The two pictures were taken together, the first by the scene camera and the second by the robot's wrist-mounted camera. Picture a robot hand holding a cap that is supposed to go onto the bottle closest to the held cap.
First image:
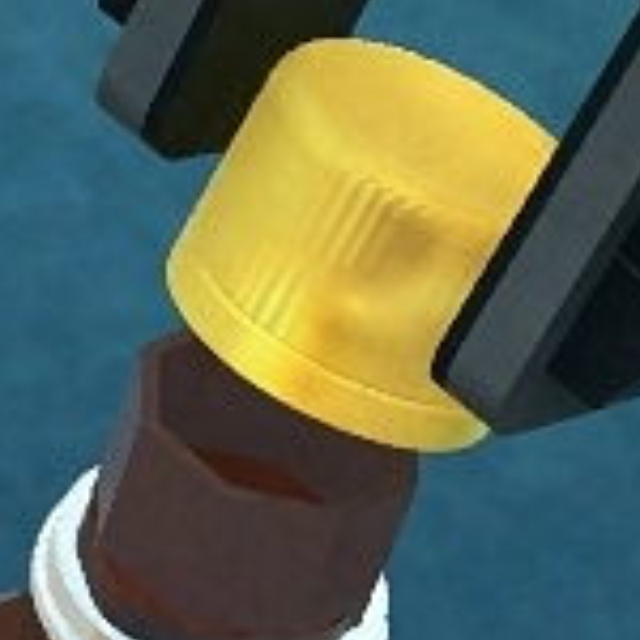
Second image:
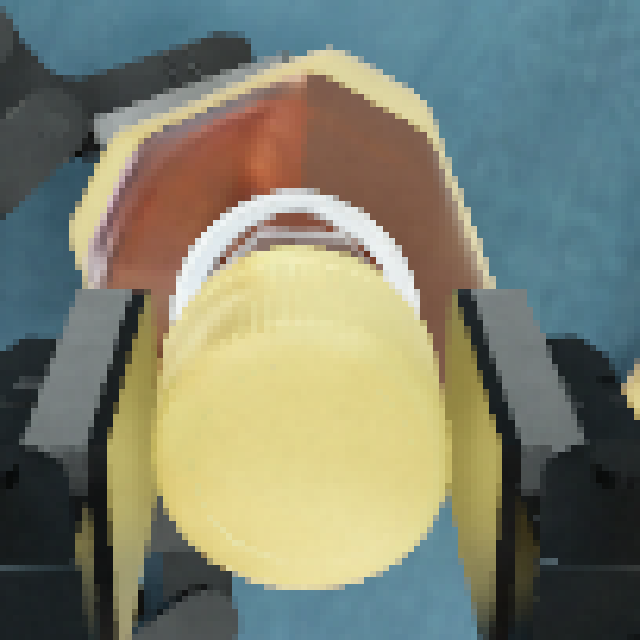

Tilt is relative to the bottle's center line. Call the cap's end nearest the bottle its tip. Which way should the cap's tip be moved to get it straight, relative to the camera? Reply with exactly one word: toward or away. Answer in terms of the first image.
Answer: away
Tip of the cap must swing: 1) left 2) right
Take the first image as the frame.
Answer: 2
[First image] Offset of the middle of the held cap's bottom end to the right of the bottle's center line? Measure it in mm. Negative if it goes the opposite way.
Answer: 0.9
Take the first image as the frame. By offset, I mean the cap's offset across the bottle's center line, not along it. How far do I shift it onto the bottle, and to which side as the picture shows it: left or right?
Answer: 0.9 mm to the left
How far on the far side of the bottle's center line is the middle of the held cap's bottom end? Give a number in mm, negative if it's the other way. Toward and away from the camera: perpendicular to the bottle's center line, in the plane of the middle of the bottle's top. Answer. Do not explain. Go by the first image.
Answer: 2.3
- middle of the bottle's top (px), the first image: (282, 413)
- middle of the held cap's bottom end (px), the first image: (324, 337)
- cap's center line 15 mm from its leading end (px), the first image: (411, 180)
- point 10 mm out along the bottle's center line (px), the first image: (319, 319)
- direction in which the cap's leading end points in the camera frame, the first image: [-0.42, 0.77, 0.48]
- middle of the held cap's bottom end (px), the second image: (303, 377)
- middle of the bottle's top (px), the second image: (299, 345)
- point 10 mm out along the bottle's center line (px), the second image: (301, 359)
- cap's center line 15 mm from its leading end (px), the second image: (306, 442)
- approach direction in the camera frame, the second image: [-0.06, 0.05, 1.00]
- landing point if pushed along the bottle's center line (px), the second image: (302, 367)
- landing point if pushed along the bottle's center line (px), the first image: (299, 400)
